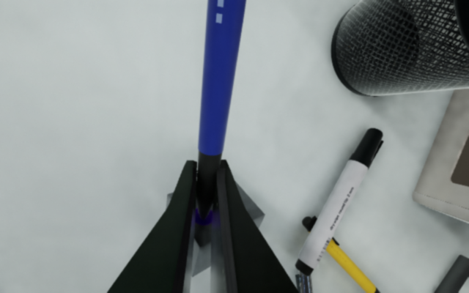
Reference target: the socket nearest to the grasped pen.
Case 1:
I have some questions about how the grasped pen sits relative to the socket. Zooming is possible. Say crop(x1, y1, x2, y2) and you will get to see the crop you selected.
crop(170, 140, 270, 240)
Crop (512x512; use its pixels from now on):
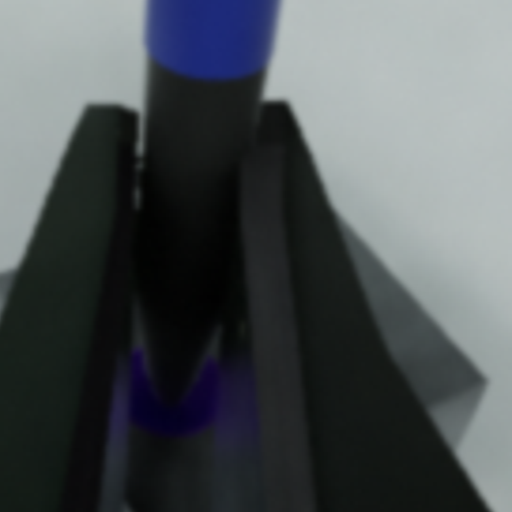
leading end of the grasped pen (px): [170, 396]
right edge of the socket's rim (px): [223, 398]
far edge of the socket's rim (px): [180, 346]
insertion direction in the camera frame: [-0.23, 0.80, 0.55]
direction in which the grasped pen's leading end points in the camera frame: [-0.15, 0.82, 0.55]
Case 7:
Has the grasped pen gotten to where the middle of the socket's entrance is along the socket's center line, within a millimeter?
yes
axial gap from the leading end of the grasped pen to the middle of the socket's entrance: 0.7 mm
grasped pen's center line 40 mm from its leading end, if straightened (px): [246, 79]
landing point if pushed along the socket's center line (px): [169, 400]
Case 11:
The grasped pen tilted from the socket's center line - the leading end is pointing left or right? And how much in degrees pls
right, 5°
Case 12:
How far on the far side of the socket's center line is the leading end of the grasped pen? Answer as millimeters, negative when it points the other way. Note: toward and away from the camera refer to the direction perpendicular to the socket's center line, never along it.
-1.6
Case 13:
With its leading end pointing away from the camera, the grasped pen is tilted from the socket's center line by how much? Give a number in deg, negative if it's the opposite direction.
0
